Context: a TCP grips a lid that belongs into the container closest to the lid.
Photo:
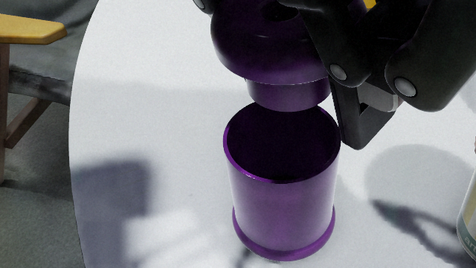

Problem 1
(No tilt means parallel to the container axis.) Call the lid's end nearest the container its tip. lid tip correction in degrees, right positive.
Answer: -2
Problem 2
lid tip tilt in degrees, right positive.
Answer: 2
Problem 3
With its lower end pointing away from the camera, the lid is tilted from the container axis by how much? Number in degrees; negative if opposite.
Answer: 0
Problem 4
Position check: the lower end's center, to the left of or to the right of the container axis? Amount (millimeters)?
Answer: right, 3.3 mm
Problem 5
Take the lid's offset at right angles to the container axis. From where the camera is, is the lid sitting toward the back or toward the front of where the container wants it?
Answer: back
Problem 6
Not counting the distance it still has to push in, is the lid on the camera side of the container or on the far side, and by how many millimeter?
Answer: On the far side, 5.9 mm.
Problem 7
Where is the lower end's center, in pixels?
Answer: [289, 81]
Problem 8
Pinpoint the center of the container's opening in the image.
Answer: [280, 135]
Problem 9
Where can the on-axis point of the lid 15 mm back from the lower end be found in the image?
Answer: [288, 44]
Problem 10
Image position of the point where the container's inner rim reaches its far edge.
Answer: [280, 99]
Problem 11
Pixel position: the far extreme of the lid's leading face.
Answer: [289, 55]
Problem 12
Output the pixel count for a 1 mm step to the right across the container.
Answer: 2.8
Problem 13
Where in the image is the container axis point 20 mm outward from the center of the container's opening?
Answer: [279, 94]
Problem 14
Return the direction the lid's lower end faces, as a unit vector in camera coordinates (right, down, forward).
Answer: [0.12, 0.68, 0.72]
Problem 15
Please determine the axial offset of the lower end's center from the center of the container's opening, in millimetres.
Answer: 20.3 mm
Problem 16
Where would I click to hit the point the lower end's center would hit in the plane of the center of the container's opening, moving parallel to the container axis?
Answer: [289, 124]
